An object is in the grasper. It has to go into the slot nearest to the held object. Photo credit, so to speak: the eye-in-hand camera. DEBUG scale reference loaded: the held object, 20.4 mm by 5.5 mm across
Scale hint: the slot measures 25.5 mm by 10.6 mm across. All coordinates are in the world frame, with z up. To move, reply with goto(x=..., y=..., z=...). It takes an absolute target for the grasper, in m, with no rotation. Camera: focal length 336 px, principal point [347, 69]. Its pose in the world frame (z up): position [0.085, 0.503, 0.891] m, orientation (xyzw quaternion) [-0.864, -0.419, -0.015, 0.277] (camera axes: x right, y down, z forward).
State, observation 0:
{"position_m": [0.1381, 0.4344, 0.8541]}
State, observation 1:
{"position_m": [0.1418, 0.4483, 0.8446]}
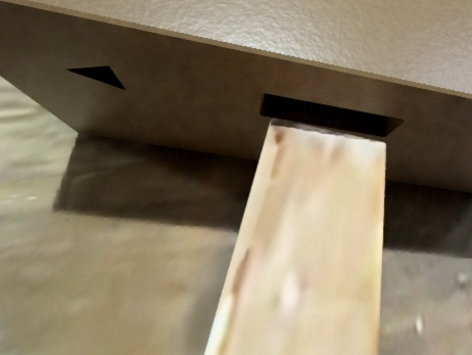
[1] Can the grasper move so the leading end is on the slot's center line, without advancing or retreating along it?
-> goto(x=0.1419, y=0.4484, z=0.8441)
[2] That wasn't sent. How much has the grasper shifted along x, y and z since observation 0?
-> [0.0037, 0.0139, -0.0095]
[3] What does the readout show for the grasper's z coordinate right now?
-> 0.8446 m
